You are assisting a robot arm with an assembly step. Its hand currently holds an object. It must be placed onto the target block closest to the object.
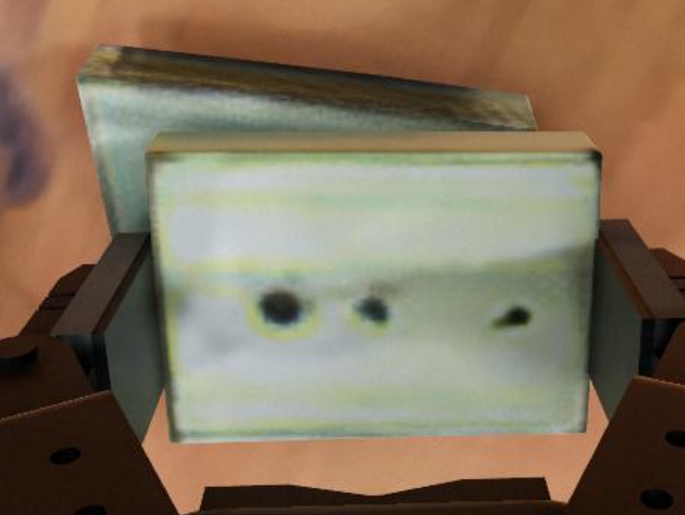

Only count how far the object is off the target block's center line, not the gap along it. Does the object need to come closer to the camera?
Yes.

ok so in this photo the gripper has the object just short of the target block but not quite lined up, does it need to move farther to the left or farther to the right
farther to the left

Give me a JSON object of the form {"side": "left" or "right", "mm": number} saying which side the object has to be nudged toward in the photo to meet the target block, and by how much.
{"side": "left", "mm": 7.9}

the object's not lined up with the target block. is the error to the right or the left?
to the right

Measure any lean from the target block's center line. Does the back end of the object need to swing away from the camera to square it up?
Yes
